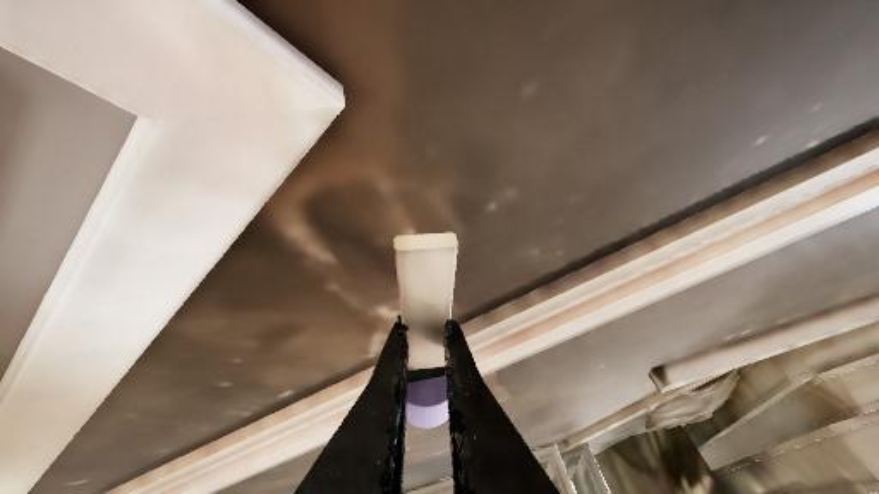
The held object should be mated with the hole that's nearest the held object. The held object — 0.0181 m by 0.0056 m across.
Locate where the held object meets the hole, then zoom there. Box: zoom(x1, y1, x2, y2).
zoom(320, 240, 500, 420)
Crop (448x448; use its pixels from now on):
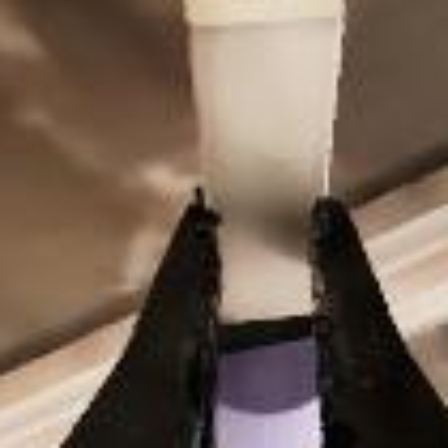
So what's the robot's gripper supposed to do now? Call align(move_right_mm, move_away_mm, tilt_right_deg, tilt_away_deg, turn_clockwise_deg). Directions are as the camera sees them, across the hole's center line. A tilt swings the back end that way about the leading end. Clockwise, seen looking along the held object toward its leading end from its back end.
align(0.4, -0.3, 0, 0, -6)
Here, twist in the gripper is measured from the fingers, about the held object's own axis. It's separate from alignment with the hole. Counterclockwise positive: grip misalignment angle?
+5°
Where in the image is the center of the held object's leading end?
[264, 304]
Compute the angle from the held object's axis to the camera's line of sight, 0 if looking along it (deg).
24
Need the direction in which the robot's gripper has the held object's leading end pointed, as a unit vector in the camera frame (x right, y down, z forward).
[-0.03, 0.67, 0.74]
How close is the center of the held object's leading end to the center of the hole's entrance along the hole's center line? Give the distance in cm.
0.80 cm
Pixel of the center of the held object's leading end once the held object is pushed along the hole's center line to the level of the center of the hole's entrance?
[264, 322]
